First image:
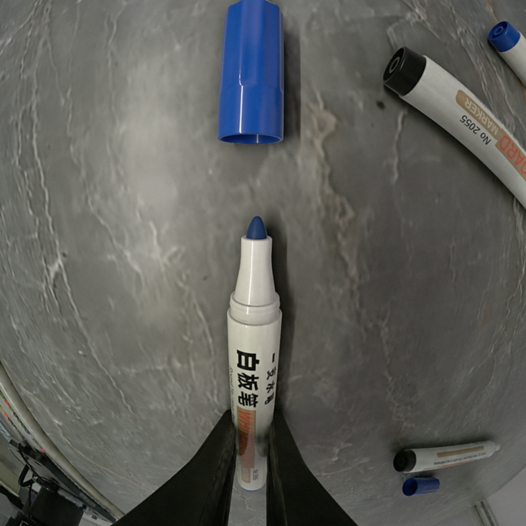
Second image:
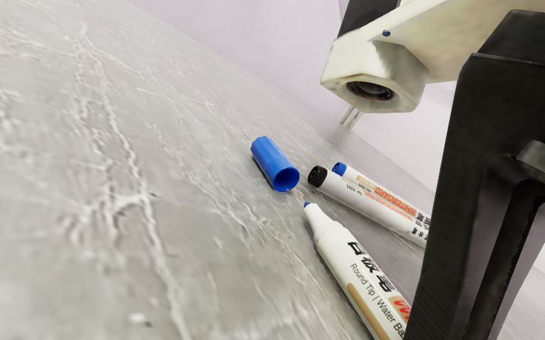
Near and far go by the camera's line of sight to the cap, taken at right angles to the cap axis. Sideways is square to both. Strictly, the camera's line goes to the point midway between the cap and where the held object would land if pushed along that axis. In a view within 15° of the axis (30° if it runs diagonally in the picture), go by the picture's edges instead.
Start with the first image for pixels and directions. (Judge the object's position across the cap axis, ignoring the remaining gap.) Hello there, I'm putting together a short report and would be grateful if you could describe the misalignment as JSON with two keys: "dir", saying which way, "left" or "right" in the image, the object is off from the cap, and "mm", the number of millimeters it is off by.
{"dir": "right", "mm": 2}
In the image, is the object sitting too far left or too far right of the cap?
Right
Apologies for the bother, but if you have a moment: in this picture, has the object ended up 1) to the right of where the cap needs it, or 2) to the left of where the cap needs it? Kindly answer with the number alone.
1
